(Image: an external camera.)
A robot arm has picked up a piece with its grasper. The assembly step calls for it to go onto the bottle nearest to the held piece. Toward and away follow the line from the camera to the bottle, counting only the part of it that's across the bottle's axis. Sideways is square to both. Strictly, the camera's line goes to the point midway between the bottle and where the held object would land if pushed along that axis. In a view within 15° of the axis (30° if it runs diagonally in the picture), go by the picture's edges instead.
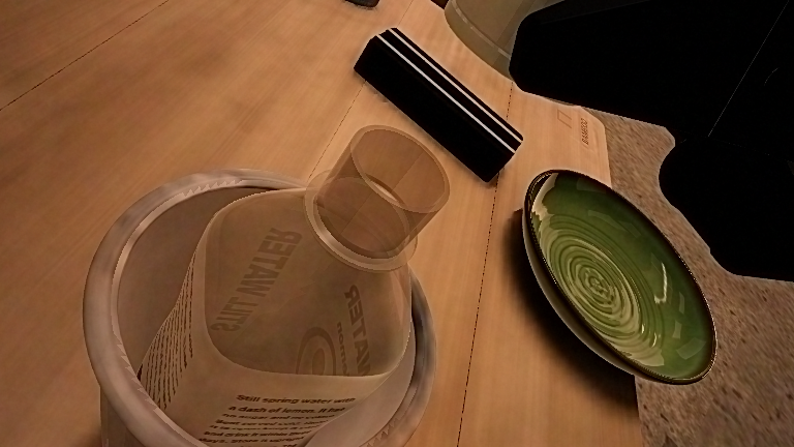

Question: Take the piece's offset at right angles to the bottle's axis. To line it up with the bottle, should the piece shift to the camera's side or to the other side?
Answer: the camera's side
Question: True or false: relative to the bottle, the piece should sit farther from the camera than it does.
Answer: False
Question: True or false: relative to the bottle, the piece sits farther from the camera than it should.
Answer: True
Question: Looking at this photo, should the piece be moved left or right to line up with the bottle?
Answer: It should be moved left.
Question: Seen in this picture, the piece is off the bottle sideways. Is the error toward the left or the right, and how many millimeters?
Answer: Toward the right, 3.9 mm
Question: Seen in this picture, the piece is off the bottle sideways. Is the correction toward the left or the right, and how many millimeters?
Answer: Toward the left, 3.9 mm
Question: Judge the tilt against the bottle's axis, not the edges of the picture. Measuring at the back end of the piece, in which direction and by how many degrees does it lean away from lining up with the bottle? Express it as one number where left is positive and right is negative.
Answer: +5°
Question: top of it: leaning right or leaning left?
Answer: left
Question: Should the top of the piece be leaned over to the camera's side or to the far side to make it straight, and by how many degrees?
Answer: To the camera's side, 5 degrees.
